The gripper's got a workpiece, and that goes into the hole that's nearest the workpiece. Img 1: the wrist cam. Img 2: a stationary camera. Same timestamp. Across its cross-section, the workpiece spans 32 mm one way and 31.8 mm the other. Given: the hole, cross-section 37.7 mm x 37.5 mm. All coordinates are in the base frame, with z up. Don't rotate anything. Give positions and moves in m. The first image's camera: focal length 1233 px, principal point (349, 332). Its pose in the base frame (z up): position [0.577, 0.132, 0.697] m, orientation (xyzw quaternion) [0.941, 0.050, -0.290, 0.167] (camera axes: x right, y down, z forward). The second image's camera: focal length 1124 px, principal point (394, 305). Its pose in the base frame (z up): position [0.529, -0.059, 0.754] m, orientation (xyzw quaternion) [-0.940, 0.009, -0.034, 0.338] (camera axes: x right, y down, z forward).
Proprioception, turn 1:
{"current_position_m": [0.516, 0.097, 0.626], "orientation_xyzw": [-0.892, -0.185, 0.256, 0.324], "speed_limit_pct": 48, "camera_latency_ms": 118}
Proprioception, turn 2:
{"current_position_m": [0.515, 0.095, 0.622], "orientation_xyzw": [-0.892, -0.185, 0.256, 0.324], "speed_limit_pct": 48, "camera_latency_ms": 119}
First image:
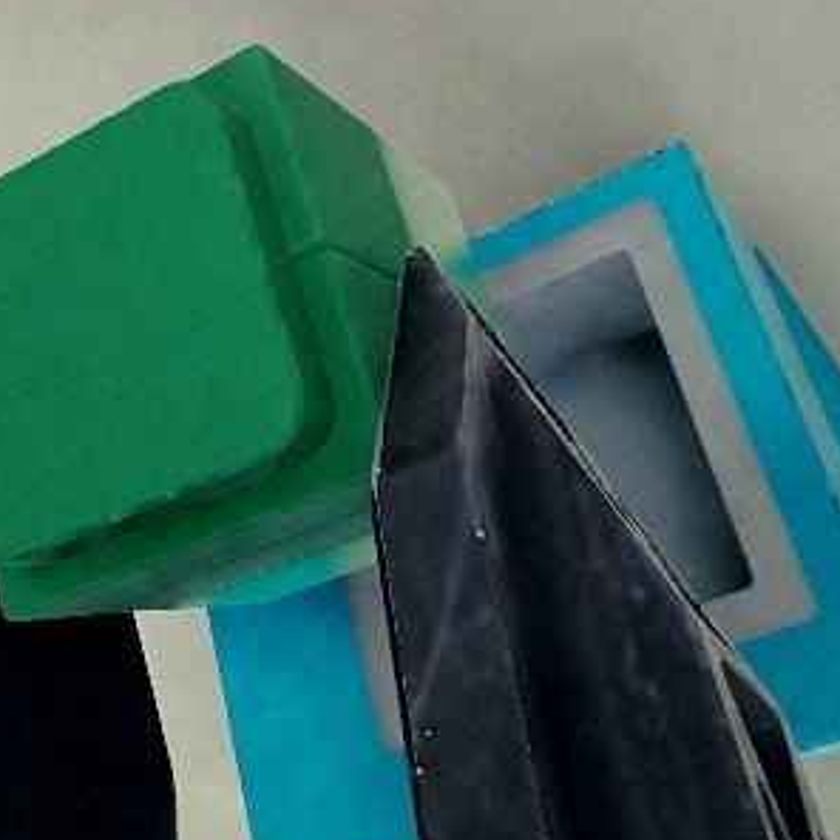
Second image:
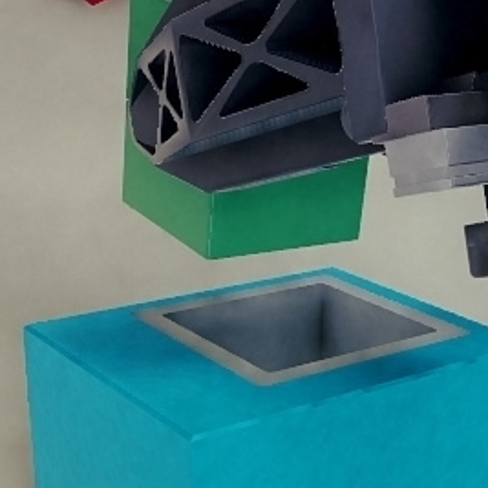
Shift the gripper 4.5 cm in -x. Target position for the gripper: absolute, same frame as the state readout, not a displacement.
[0.470, 0.095, 0.622]
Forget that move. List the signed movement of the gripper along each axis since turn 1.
[-0.001, -0.002, -0.004]
